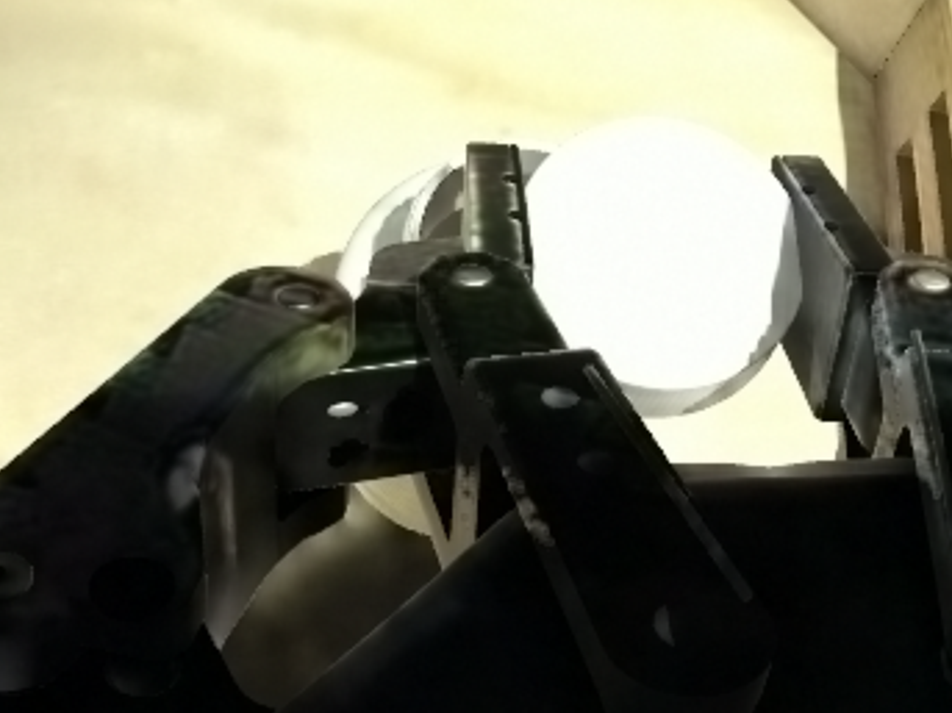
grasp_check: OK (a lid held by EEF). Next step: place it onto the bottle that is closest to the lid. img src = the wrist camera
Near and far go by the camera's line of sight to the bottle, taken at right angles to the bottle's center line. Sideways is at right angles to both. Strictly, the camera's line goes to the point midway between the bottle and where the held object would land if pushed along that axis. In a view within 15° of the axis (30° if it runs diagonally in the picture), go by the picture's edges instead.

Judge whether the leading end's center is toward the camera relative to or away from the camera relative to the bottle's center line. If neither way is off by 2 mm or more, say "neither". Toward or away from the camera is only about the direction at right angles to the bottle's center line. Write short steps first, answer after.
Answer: Leading end at (647, 280), bottle at (528, 243)
Gap along the axis ≈ 6.8 mm
Pushed straight on, it lands at (636, 298)
Its miss has a component of 3.7 px toward the camera
Scale that way ≈ 6.33 px/mm
Offset = 3.7 / 6.33 = 0.6 mm
Final answer: neither

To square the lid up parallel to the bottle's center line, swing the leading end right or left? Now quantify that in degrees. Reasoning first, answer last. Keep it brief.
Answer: Leading end at (647, 280)
10 mm back along its center line: (661, 249)
If it were straight, that would be at (664, 251)
The difference has a component of 4.6 px left
At about 7.58 px/mm, that's 4.6 / 7.58 = 0.6 mm
Its back end leans asin(0.6 / 10) = 3° that way, so its leading end points right
Final answer: Left, 3°
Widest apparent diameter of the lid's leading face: 287 px
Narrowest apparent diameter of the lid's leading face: 259 px
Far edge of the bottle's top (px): (576, 149)
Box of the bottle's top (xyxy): [407, 136, 646, 359]
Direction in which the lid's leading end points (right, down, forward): [0.00, 0.57, 0.82]
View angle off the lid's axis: 27°
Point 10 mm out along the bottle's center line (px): (539, 213)
